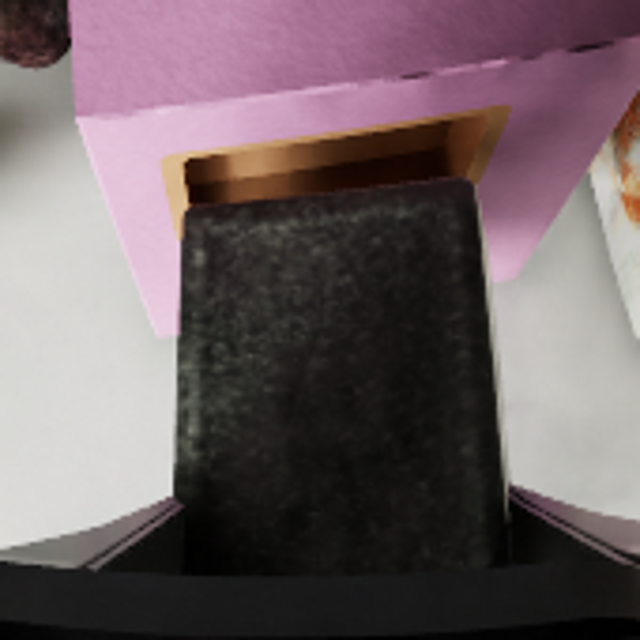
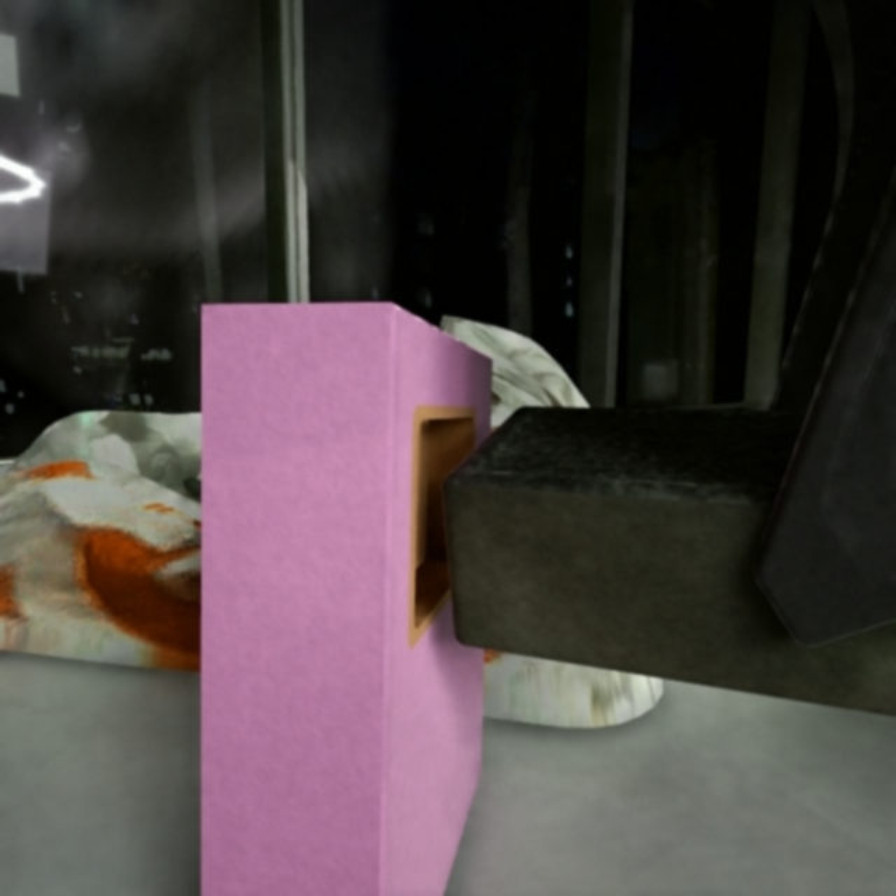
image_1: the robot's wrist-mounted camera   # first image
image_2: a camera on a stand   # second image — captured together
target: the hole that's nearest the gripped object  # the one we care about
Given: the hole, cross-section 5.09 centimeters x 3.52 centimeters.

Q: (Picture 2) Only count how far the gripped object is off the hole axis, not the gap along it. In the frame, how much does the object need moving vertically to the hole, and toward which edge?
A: 0.7 mm, toward the top edge
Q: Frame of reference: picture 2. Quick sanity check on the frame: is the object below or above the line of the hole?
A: Below
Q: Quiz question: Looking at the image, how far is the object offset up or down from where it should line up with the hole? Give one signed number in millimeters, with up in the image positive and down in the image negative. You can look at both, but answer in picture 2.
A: -0.7 mm
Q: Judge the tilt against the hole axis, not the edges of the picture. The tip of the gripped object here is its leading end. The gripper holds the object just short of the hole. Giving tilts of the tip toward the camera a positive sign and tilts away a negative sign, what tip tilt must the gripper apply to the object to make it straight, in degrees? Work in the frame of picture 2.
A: +9°
